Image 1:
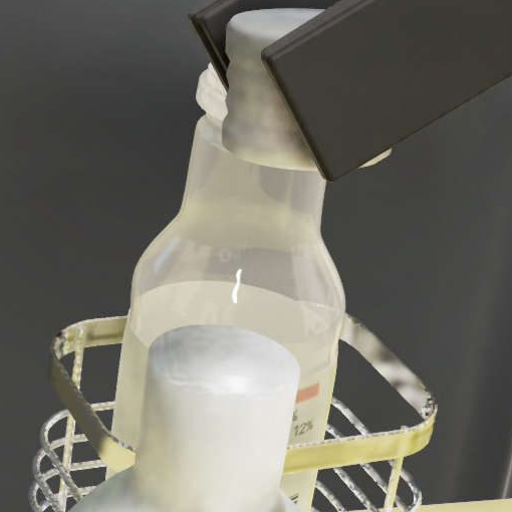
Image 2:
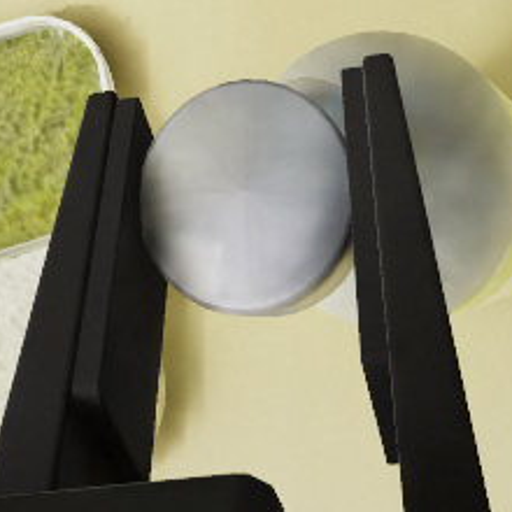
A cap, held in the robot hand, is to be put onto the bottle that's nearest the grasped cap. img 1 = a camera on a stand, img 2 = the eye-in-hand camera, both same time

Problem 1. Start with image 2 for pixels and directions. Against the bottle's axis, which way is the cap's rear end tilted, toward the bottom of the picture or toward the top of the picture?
up
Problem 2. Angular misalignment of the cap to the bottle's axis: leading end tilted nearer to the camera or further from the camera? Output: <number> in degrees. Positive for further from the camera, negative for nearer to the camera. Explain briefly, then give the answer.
If it were straight, the cap would be seen about 19° from end-on
It's seen about 10° from end-on
Its rear end leans 19 - 10 = 9° nearer to the camera, so its leading end points further from the camera
Final answer: 9
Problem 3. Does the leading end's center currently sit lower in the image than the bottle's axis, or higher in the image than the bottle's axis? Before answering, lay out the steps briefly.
Leading end at [271, 207], bottle at [303, 153]
Gap along the axis ≈ 37.8 mm
Pushed straight on, it lands at [340, 214]
Its miss has a component of 53.6 px toward the bottom of the picture
Scale that way ≈ 5.88 px/mm
Offset = 53.6 / 5.88 = 9.1 mm
Final answer: lower
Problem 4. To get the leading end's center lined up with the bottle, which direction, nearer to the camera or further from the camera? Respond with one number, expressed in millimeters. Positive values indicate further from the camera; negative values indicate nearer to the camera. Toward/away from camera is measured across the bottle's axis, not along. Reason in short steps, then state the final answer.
Image 2: leading end at [271, 207], bottle at [303, 153]
Image 1: leading end at [305, 151], bottle at [224, 361]
Let g be the gap along the axis, d the offset away from image 2's camera, and s the offset downward in image 2
s ≈ 9.1 mm
In image 2 it looks 2.8 mm out along the axis: 0.3 g + 0.95 d - 0.07 s = 2.8
In image 1 it looks 37.6 mm out along the axis: 0.87 g - 0.49 d + 0.05 s = 37.6
Solving: g = 38.0 mm, d = -8.4 mm
Final answer: 8.4
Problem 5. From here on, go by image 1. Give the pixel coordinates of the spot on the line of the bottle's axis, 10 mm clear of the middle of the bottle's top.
[231, 312]
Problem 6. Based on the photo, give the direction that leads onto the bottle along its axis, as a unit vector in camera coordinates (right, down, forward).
[-0.12, 0.88, 0.46]
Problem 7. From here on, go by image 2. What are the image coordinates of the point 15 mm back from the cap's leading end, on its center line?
[254, 197]
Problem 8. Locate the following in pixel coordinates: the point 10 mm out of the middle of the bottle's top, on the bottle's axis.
[286, 148]
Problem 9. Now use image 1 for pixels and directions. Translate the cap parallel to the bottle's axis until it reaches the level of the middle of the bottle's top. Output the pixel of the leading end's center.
[273, 344]
